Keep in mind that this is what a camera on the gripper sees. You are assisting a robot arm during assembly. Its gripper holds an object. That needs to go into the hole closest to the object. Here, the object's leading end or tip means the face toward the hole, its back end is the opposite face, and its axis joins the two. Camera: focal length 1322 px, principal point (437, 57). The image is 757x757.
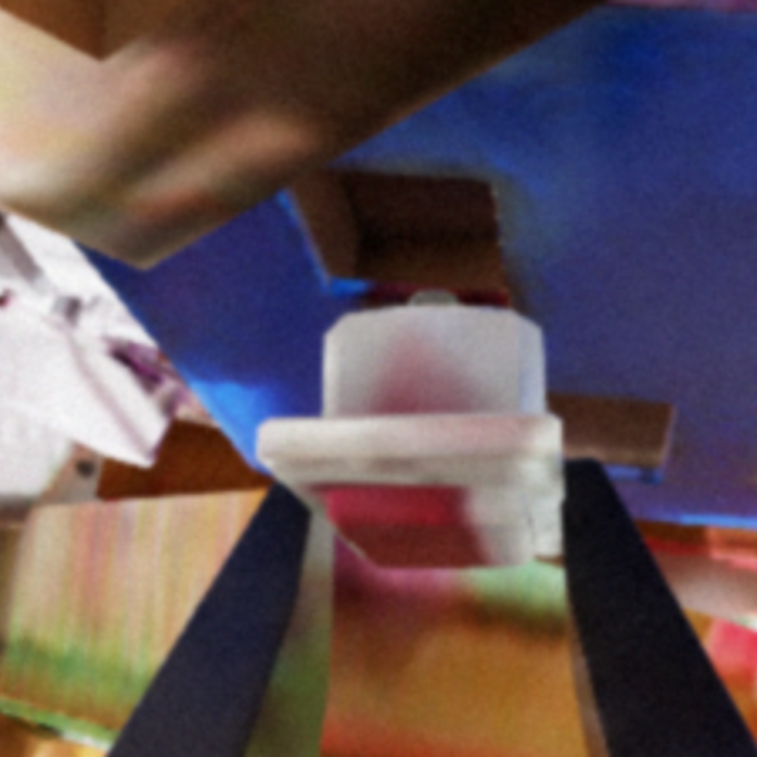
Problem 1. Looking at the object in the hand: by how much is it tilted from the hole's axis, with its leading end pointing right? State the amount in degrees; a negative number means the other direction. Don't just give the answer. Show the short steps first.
Leading end at (439, 317)
20 mm back along its center line: (441, 528)
If it were straight, that would be at (415, 525)
The difference has a component of 26.8 px right
At about 10.84 px/mm, that's 26.8 / 10.84 = 2.5 mm
Its back end leans asin(2.5 / 20) = 7° that way, so its leading end points left
So: -7
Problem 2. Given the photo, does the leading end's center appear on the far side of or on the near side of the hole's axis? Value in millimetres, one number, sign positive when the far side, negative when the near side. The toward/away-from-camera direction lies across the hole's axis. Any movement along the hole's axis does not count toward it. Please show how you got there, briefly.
Leading end at (439, 317), hole at (401, 244)
Gap along the axis ≈ 5.6 mm
Pushed straight in, it lands at (445, 264)
Its miss has a component of 14.5 px to the far side
Scale that way ≈ 3.7 px/mm
Offset = 14.5 / 3.7 = 3.9 mm
So: +3.9
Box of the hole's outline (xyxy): [269, 165, 510, 309]
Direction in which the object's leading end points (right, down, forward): [-0.01, -0.88, 0.47]
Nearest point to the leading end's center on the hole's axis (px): (394, 297)
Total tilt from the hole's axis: 7 degrees
